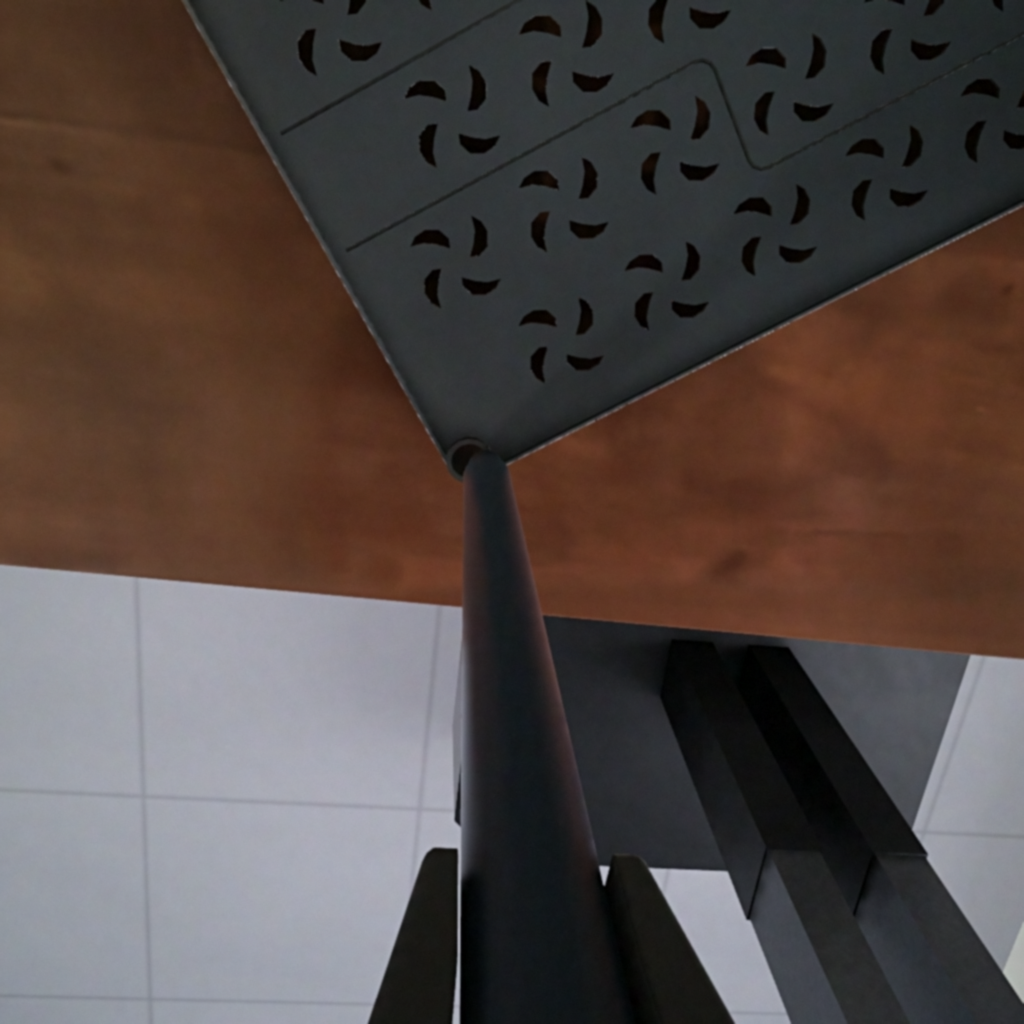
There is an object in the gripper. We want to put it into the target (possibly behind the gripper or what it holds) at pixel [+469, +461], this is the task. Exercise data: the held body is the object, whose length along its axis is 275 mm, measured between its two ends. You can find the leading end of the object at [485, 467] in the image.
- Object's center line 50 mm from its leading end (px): [489, 500]
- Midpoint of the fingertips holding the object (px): [529, 881]
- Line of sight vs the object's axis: 11°
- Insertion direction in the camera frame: [-0.07, -0.37, 0.92]
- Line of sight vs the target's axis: 19°
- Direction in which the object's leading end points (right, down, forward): [-0.05, -0.24, 0.97]
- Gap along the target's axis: 1.8 mm
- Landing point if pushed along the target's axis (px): [485, 465]
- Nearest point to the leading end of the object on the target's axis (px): [469, 462]

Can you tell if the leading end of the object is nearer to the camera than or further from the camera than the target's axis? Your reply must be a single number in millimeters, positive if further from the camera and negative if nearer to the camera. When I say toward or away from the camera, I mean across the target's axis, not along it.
2.4

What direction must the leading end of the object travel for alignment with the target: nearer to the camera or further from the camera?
Nearer

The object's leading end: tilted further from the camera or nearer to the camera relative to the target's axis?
Further

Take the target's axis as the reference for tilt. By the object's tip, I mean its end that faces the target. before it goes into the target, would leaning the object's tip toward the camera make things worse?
no

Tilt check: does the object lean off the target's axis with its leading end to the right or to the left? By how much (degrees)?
Right, 1°

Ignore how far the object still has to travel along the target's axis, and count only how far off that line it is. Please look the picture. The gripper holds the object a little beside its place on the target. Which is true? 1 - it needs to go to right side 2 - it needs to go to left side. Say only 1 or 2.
2

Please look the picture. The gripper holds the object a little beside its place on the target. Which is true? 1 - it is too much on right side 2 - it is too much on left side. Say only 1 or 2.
1
